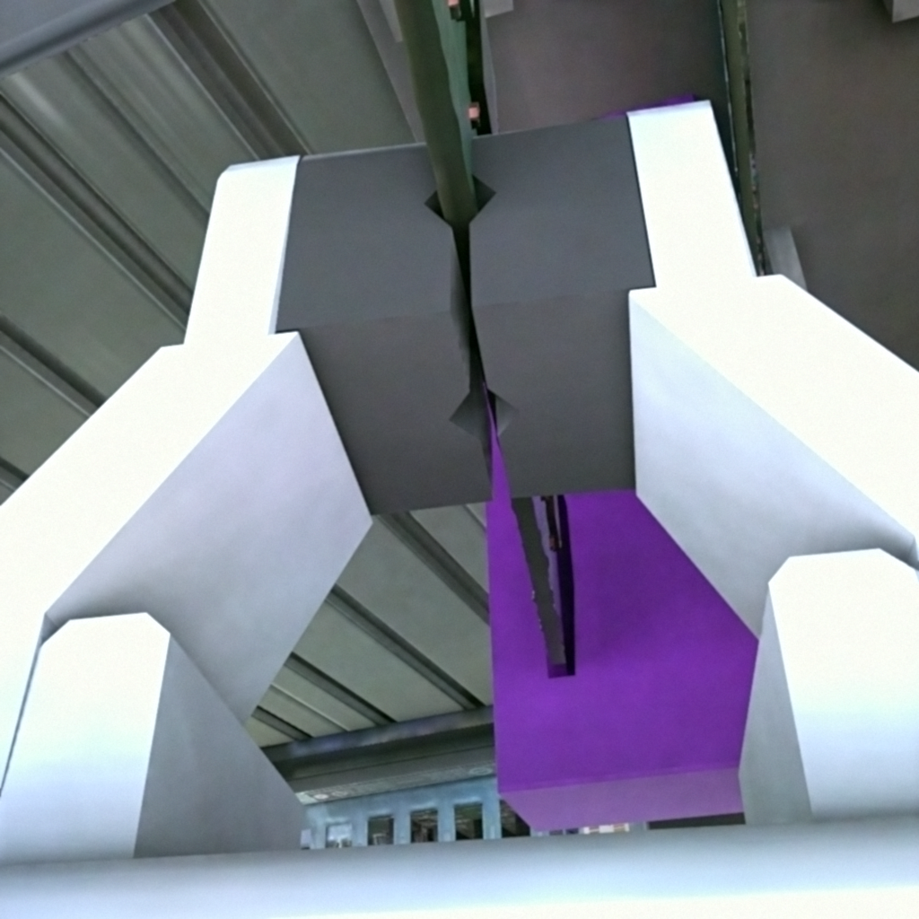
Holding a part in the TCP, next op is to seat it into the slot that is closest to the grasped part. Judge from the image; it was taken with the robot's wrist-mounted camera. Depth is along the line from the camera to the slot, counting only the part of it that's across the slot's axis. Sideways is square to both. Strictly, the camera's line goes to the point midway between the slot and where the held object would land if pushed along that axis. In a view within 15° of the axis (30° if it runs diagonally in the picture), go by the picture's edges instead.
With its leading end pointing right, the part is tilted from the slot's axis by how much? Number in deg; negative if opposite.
-6
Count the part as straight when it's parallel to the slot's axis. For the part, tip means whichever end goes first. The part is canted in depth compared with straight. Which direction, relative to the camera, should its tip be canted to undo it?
Toward the camera
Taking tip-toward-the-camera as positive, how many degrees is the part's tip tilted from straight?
-6 degrees
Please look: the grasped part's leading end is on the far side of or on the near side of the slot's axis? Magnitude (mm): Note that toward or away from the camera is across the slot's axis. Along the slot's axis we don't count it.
0.4 mm to the near side
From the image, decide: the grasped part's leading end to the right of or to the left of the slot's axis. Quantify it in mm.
0.0 mm
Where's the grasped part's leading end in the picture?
[549, 545]
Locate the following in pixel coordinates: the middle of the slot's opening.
[554, 557]
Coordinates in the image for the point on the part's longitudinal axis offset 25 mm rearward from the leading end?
[530, 446]
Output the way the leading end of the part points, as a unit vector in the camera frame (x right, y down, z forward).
[0.15, 0.49, 0.86]
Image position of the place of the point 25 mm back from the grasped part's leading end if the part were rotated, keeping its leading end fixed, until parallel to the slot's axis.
[497, 439]
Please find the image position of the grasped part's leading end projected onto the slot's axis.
[547, 543]
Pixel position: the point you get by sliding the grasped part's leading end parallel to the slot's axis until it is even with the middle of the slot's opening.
[556, 559]
